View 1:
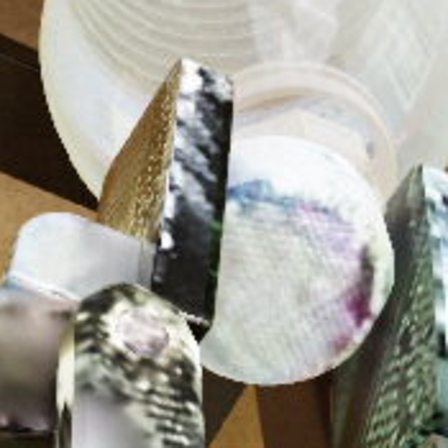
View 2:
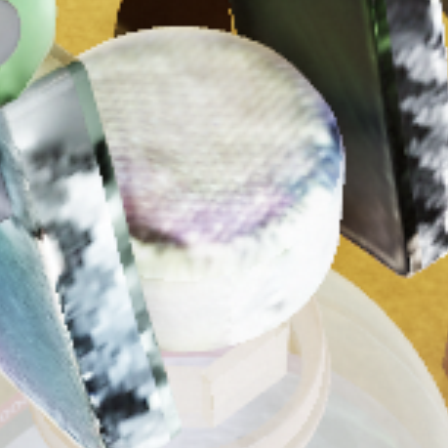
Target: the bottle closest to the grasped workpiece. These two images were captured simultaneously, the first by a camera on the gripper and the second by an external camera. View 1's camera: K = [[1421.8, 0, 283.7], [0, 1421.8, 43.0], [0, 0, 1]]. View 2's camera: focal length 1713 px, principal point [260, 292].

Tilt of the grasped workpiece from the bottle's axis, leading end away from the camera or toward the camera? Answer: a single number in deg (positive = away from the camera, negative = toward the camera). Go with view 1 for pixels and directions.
+1
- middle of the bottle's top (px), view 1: [300, 219]
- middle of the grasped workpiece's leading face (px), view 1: [267, 240]
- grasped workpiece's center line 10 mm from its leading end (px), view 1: [277, 284]
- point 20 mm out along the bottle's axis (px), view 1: [324, 311]
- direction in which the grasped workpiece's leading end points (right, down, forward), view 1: [-0.11, -0.34, 0.93]
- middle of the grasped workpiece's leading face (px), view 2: [181, 219]
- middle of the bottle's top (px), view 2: [173, 278]
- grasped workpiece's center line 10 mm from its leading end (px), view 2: [181, 146]
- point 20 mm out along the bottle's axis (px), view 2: [165, 128]
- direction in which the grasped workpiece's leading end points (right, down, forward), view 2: [-0.04, 0.55, 0.83]
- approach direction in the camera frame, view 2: [-0.01, 0.56, 0.83]
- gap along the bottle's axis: 2.8 mm
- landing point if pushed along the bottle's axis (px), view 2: [182, 238]
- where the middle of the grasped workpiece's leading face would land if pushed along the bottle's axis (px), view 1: [265, 229]
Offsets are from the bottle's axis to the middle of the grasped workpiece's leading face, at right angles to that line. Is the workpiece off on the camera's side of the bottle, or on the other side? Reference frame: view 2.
the other side
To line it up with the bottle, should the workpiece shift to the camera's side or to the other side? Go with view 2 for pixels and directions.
the camera's side
